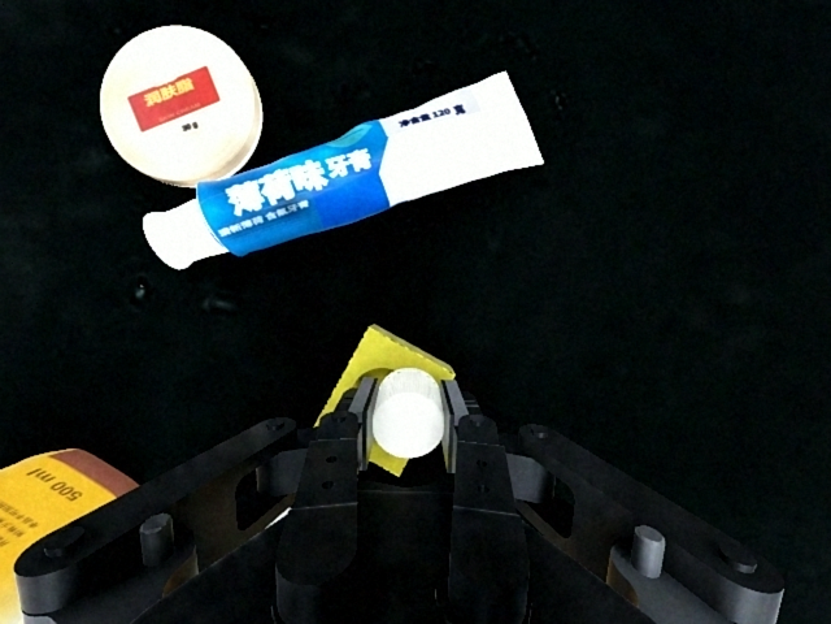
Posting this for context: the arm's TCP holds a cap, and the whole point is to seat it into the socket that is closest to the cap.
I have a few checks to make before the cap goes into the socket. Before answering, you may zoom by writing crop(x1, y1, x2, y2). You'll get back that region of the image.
crop(260, 290, 490, 520)
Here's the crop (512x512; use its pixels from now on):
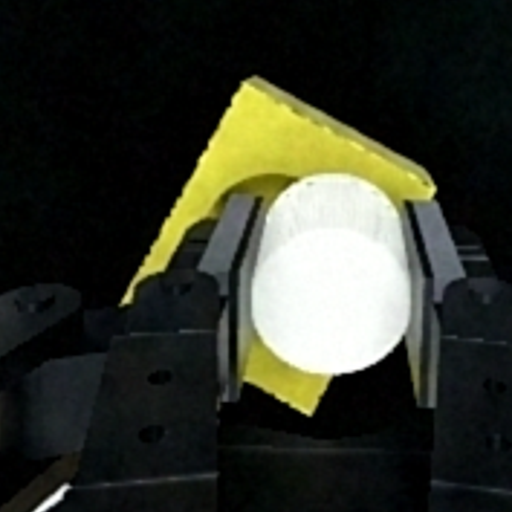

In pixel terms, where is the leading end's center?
(333, 238)

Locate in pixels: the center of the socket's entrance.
(272, 245)

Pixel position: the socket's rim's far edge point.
(257, 315)

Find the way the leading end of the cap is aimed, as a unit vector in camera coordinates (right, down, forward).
[-0.01, -0.23, 0.97]

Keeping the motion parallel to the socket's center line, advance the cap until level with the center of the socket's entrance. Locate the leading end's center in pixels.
(333, 231)

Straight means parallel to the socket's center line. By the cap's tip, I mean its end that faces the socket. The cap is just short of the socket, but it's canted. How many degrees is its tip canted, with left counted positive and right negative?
+3°

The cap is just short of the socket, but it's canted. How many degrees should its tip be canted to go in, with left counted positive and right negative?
-3°

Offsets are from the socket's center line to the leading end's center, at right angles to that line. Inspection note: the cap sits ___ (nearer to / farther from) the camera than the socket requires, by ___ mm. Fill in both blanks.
Nearer to, 6 mm

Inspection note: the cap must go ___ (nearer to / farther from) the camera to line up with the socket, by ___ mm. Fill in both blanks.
Farther from, 6 mm

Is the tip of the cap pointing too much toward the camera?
Yes

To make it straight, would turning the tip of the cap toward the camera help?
No

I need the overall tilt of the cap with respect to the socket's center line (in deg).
12
